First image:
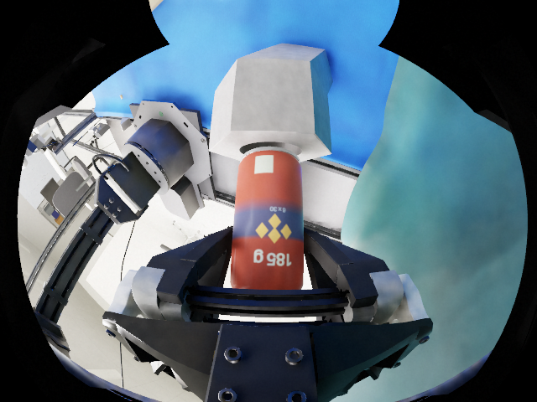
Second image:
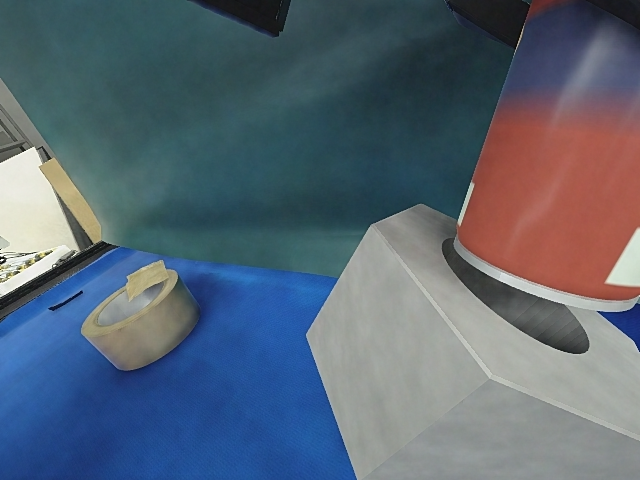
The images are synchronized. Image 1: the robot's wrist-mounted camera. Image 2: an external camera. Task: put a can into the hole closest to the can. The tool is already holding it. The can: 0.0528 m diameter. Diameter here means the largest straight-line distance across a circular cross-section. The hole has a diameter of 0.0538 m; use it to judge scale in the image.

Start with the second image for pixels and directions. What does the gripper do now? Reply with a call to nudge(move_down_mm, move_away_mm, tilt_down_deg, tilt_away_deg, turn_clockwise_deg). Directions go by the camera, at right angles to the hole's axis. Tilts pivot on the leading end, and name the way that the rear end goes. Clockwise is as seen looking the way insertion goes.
nudge(-0.3, 0.2, 17, 4, 0)
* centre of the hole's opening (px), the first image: [270, 151]
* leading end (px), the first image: [270, 163]
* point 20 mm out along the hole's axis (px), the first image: [270, 174]
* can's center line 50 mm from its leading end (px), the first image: [268, 220]
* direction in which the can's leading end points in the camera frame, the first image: [0.03, -0.94, 0.33]
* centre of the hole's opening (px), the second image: [509, 285]
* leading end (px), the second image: [532, 264]
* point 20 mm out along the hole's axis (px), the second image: [554, 242]
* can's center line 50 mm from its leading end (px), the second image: [609, 101]
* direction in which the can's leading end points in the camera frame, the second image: [-0.14, 0.91, 0.39]
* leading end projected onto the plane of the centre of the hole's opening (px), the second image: [510, 286]
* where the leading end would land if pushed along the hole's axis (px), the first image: [270, 151]

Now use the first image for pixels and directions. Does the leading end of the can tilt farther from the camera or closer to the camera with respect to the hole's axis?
farther

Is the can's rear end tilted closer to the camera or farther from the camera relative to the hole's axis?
closer

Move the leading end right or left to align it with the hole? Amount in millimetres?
right, 0.3 mm
